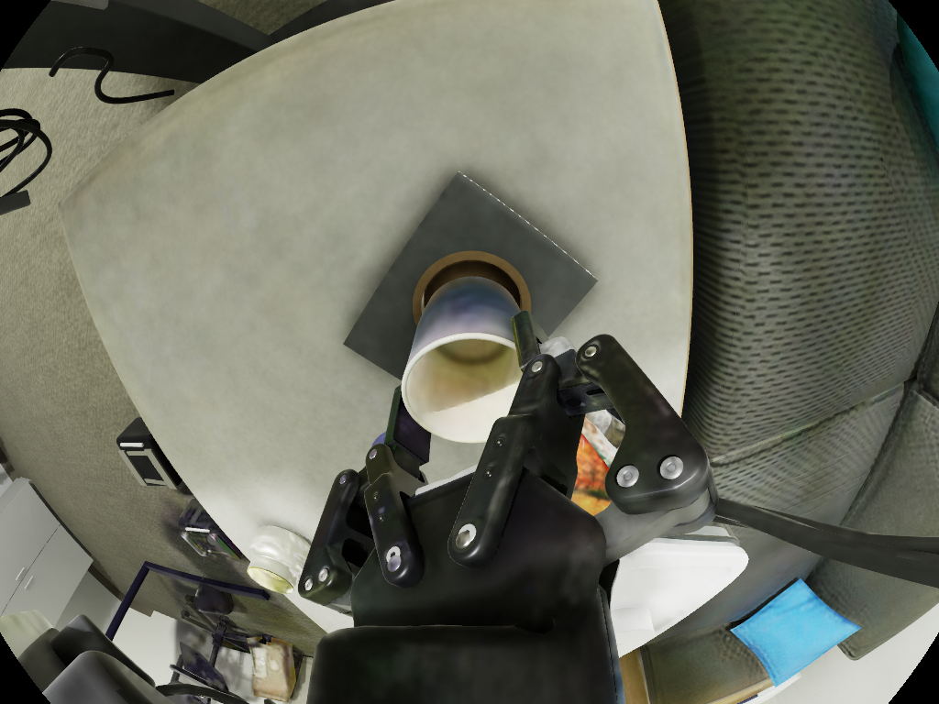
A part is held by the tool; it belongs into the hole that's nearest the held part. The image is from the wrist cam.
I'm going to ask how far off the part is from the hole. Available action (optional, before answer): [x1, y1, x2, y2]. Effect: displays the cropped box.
[350, 190, 590, 430]
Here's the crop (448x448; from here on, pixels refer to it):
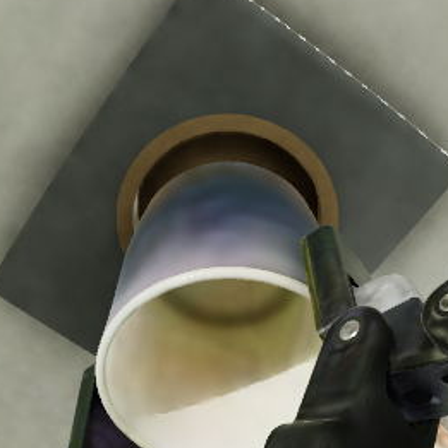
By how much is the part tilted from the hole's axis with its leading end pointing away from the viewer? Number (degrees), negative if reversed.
-7.4
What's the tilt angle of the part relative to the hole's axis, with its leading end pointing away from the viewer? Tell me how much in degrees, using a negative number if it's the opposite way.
-7.4
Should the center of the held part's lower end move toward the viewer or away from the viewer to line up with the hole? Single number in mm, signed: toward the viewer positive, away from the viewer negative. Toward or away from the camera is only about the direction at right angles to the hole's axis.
0.3
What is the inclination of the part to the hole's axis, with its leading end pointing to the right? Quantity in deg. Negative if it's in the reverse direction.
-1.1
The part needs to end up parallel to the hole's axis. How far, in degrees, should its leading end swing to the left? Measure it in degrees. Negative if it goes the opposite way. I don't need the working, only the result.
-1.1
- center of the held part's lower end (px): (227, 240)
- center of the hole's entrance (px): (227, 223)
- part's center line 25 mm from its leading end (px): (228, 285)
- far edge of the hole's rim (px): (224, 307)
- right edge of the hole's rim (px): (321, 226)
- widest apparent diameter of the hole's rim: 189 px
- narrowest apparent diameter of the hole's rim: 175 px
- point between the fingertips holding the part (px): (219, 313)
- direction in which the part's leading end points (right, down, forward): [0.00, -0.57, 0.82]
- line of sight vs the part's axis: 29.5 degrees
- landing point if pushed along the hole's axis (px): (228, 224)
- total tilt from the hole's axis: 7.5 degrees
